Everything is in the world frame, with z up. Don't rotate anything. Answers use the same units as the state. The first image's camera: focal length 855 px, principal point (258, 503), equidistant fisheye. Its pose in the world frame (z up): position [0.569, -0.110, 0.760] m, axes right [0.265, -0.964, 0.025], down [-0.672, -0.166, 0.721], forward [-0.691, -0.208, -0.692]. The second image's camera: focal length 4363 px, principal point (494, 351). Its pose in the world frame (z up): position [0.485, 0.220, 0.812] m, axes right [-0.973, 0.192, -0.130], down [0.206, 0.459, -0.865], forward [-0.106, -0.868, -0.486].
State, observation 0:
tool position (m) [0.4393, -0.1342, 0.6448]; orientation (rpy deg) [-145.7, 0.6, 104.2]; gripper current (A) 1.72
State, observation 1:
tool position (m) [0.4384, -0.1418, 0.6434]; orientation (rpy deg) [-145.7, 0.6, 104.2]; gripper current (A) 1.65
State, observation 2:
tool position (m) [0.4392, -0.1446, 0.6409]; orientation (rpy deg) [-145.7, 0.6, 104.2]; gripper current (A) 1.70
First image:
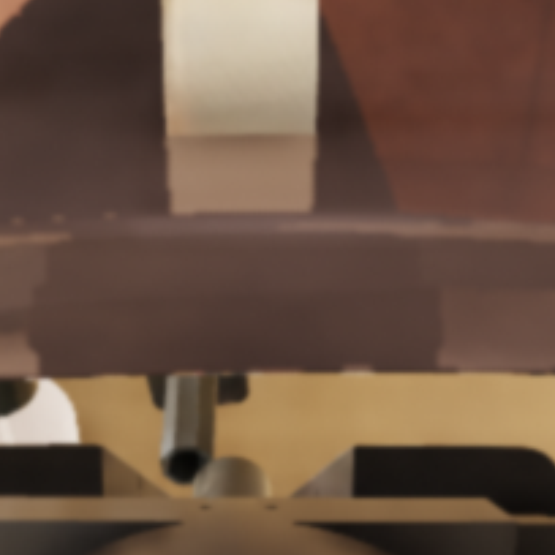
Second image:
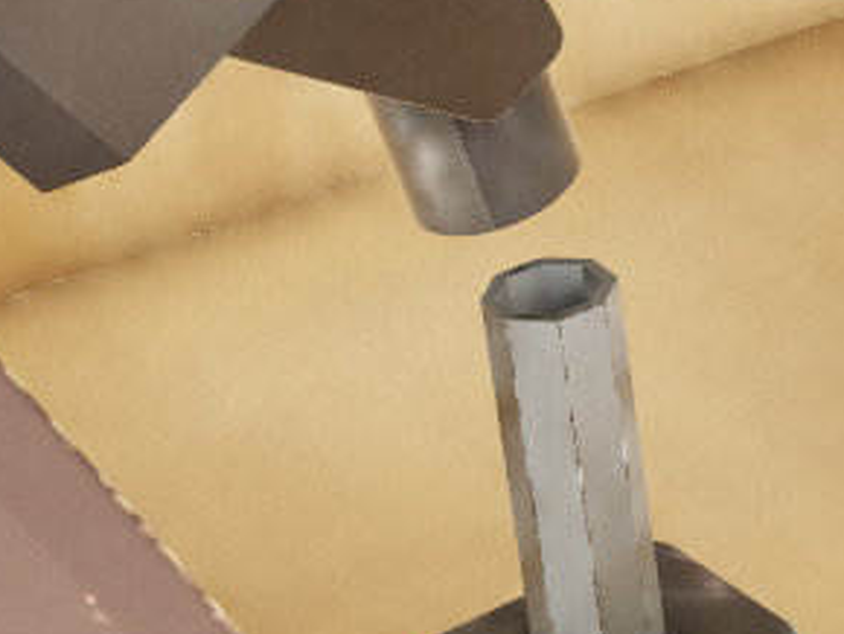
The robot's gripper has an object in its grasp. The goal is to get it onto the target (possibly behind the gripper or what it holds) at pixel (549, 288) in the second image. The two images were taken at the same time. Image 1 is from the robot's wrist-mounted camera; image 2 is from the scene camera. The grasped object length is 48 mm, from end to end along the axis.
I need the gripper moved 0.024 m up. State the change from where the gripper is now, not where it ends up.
[0.0000, 0.0000, 0.0240]

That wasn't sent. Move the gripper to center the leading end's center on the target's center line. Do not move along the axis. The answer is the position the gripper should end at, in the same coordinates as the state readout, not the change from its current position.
[0.4369, -0.1349, 0.6409]
